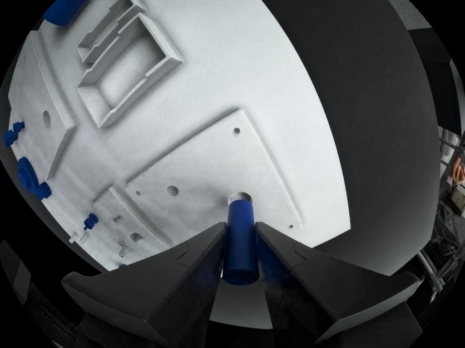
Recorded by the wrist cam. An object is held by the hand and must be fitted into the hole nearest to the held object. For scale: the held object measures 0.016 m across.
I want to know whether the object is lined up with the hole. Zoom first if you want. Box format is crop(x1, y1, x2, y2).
crop(180, 170, 330, 320)
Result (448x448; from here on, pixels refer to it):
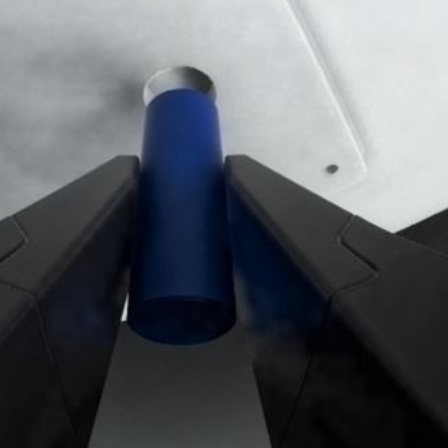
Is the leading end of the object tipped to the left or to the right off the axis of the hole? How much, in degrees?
0°
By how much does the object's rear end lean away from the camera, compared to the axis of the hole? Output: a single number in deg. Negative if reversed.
-1
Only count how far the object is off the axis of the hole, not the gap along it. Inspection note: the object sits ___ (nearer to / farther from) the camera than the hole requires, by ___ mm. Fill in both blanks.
Nearer to, 4.3 mm
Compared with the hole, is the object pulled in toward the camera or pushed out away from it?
Pulled in
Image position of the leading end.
(181, 117)
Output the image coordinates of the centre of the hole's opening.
(179, 96)
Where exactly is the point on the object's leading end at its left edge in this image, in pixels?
(144, 117)
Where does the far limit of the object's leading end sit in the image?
(181, 144)
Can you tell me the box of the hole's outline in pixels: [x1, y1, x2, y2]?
[144, 67, 215, 123]
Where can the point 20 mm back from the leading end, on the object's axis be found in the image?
(181, 185)
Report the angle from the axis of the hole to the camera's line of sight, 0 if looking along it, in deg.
38
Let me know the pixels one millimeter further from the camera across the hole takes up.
3.3
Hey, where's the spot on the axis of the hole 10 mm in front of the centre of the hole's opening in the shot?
(180, 123)
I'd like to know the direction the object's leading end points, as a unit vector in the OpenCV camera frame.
[0.03, -0.46, 0.89]
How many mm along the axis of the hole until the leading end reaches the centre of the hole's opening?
13.0 mm
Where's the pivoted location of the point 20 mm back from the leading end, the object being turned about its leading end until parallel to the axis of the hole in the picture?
(182, 185)
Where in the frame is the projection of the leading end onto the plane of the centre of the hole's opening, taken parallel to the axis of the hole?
(180, 81)
